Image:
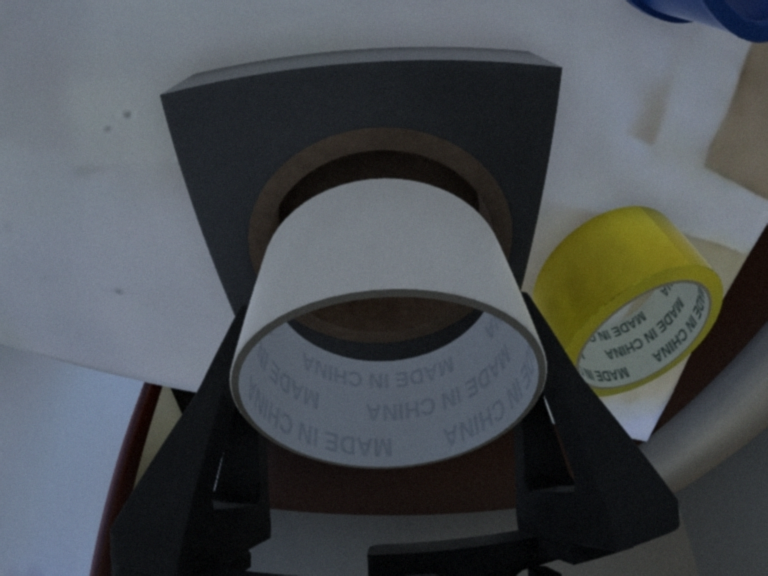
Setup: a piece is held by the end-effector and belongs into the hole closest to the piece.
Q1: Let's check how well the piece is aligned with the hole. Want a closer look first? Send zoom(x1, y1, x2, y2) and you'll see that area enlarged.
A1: zoom(80, 70, 550, 540)
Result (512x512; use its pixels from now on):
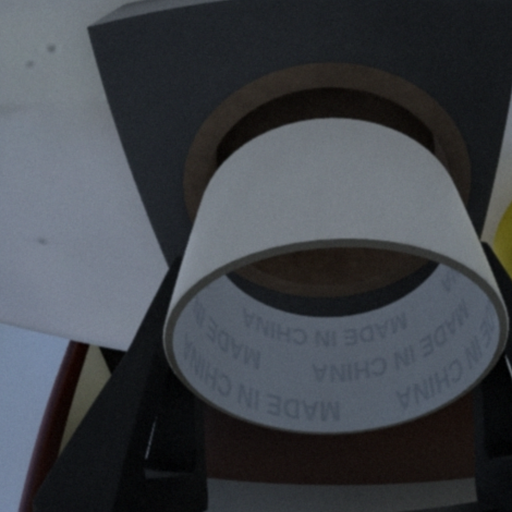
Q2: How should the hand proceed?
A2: It's lined up and straight, so guide it straight in.
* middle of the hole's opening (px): [328, 203]
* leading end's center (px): [331, 239]
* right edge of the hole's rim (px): [449, 196]
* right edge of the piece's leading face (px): [459, 231]
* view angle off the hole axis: 38°
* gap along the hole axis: 17.2 mm
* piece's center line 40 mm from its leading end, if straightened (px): [338, 351]
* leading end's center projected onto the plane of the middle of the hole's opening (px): [328, 204]
